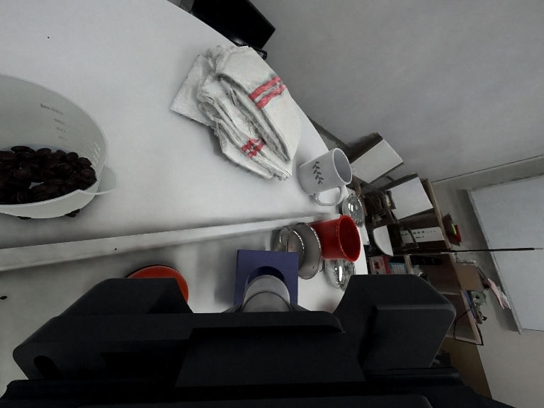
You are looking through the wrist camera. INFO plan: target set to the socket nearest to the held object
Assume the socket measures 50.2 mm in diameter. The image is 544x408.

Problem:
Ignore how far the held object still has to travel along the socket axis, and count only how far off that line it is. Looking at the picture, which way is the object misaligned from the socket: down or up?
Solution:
Down
